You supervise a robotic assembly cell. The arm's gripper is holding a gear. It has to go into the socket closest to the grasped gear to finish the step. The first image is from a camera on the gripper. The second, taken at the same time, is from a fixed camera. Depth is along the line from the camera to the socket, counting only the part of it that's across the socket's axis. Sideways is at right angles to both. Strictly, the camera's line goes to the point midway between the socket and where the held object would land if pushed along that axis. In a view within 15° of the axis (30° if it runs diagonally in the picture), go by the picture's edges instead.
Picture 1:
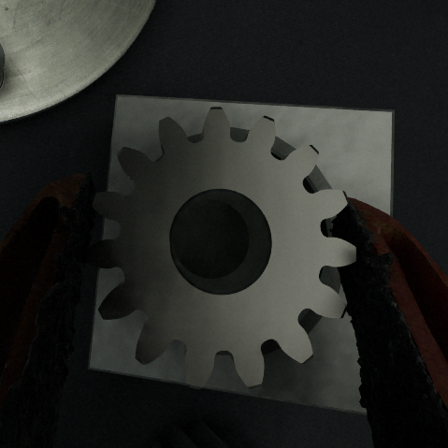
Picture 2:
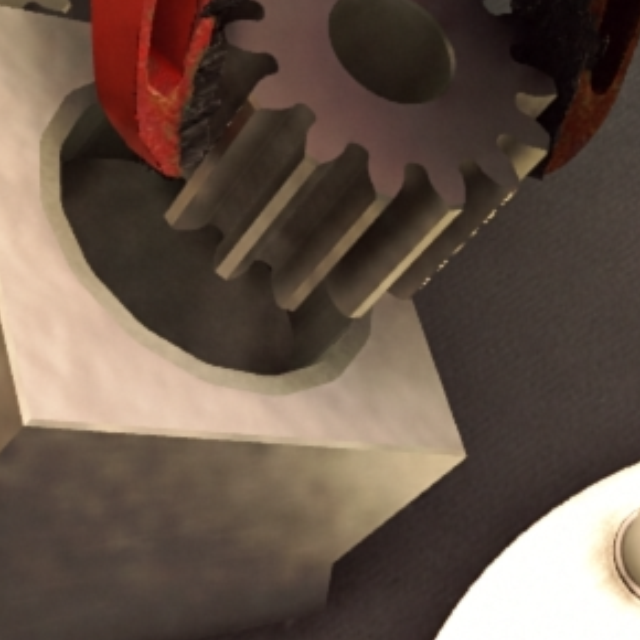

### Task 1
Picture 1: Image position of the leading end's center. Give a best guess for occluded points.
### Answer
(210, 238)
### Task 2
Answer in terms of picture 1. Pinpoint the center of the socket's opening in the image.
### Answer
(232, 237)
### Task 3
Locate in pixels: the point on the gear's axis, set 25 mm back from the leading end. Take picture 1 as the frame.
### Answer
(220, 240)
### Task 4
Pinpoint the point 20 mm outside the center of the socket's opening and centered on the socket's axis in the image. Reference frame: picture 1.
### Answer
(223, 246)
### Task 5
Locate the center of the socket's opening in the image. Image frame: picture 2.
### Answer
(212, 226)
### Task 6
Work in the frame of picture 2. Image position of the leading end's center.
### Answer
(297, 166)
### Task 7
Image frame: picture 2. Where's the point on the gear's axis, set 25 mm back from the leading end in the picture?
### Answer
(391, 47)
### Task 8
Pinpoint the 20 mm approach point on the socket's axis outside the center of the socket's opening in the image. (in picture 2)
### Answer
(298, 132)
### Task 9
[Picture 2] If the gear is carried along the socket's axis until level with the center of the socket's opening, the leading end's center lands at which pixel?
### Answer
(234, 234)
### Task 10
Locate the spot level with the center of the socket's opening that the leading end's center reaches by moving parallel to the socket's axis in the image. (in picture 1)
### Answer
(218, 233)
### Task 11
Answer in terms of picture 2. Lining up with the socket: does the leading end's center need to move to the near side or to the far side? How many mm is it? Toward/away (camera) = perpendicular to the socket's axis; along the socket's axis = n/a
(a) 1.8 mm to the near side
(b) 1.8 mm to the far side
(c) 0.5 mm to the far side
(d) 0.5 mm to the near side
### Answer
a
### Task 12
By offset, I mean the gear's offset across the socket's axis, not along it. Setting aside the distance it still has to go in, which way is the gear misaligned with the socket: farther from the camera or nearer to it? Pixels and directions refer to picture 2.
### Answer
Farther
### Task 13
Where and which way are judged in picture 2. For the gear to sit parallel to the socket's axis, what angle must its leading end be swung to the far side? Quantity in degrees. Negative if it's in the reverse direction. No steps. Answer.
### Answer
-10.4
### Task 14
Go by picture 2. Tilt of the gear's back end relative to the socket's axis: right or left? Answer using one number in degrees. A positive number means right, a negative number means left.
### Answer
-3.2
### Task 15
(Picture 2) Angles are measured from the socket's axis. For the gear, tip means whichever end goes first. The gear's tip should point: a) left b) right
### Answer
a
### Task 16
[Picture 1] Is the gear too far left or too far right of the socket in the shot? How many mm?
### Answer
Left, 3.1 mm
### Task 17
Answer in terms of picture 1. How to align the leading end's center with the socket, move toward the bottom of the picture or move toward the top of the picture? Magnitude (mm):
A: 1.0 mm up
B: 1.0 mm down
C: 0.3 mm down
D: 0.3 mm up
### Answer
B
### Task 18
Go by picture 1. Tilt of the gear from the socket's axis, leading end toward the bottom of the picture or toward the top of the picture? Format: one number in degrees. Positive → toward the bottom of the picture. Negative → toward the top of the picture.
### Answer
3.8
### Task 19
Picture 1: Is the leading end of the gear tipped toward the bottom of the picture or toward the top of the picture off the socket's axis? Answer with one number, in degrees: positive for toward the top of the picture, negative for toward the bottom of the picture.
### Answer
-3.8
